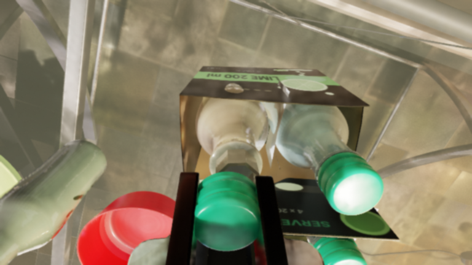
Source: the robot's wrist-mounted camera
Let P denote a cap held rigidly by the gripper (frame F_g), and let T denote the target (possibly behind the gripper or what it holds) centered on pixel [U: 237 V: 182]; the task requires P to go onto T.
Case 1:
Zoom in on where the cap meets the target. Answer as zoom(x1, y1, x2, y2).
zoom(160, 130, 280, 250)
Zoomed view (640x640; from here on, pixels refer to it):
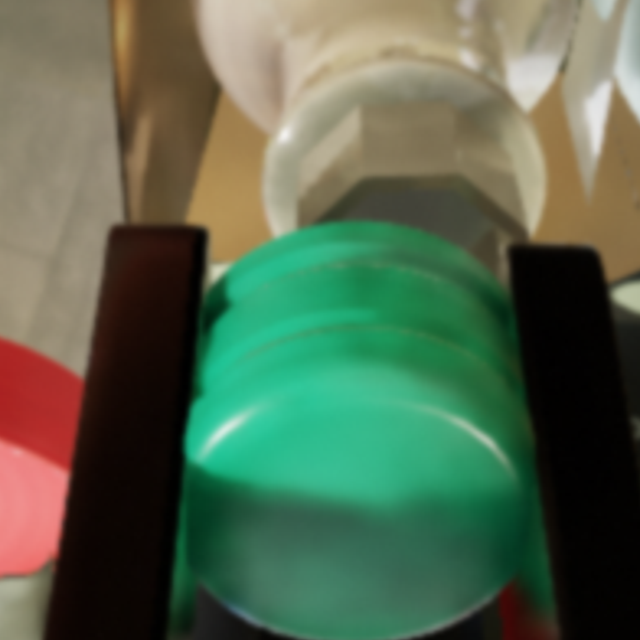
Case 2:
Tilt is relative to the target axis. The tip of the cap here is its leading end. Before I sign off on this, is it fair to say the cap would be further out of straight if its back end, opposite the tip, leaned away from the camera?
Yes
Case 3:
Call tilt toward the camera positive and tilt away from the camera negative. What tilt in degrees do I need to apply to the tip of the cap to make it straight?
-4.8°
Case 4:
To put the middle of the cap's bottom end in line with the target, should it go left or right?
Right
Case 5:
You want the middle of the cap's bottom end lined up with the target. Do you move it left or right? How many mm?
4.9 mm right
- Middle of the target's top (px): x=413, y=277
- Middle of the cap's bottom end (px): x=356, y=355
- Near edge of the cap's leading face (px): x=345, y=217
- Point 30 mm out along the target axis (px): x=437, y=538
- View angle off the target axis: 32.9°
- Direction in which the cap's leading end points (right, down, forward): [-0.04, -0.46, 0.89]
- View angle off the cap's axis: 40.6°
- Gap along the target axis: 10.2 mm
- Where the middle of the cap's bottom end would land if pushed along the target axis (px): x=354, y=281
